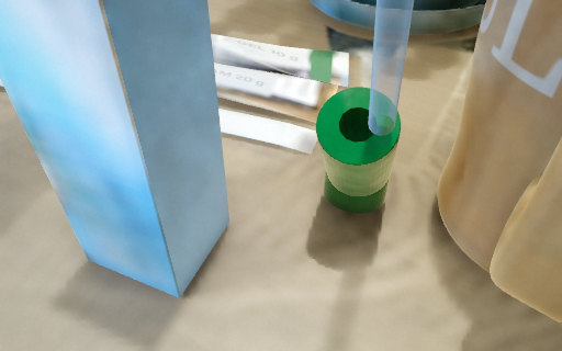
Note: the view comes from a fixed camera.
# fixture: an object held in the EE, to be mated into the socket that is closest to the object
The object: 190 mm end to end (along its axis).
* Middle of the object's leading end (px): [381, 125]
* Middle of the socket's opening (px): [357, 124]
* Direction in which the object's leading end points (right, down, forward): [0.12, 0.49, 0.86]
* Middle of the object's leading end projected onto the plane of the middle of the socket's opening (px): [380, 129]
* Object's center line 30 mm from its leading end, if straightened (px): [386, 78]
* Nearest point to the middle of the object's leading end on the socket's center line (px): [357, 119]

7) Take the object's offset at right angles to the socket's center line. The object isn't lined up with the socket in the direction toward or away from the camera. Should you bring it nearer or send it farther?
Farther

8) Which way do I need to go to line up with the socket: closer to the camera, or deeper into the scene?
Deeper into the scene.

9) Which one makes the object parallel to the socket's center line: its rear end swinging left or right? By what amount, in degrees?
Left, 1°

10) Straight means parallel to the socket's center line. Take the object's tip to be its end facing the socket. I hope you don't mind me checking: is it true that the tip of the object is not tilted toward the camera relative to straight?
No

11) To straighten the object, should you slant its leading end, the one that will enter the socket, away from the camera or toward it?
away

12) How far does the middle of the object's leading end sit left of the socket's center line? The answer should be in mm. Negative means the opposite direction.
-7.2
